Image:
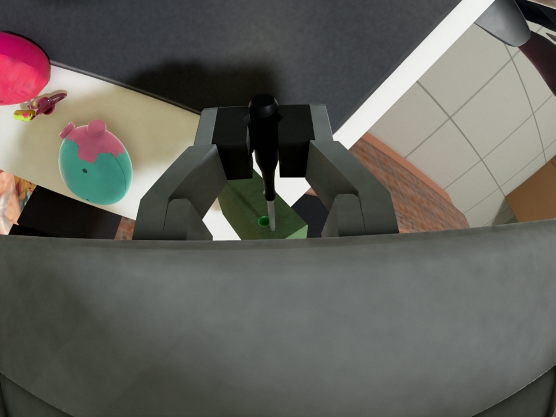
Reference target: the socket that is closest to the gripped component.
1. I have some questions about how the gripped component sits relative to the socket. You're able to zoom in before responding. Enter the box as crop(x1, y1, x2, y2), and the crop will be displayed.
crop(220, 170, 320, 270)
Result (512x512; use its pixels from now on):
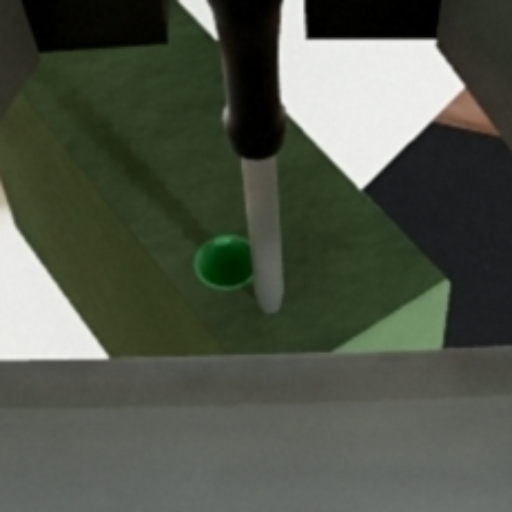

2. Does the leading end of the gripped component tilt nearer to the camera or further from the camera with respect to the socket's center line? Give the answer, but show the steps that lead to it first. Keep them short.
If it were straight, the gripped component would be seen about 33° from end-on
It's seen about 25° from end-on
Its back end leans 33 - 25 = 8° nearer to the camera, so its leading end points further from the camera
So: further

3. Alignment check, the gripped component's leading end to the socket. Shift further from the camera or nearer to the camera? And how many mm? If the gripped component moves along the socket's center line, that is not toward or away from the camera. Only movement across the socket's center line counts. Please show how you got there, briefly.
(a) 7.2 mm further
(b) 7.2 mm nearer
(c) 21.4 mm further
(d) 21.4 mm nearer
Leading end at [270, 310], socket at [227, 262]
Gap along the axis ≈ 0.1 mm
Pushed straight in, it lands at [270, 310]
Its miss has a component of 52.3 px nearer to the camera
Scale that way ≈ 7.29 px/mm
Offset = 52.3 / 7.29 = 7.2 mm
So: a

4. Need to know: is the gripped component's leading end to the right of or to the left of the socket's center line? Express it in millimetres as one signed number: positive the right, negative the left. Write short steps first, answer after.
Leading end at [270, 310], socket at [227, 262]
Gap along the axis ≈ 0.1 mm
Pushed straight in, it lands at [270, 310]
Its miss has a component of 38.5 px to the right
Scale that way ≈ 8.81 px/mm
Offset = 38.5 / 8.81 = 4.4 mm
So: 4.4
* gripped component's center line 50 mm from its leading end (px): [248, 39]
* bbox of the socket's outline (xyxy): [197, 238, 256, 286]
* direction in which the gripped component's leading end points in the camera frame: [0.02, 0.50, 0.86]
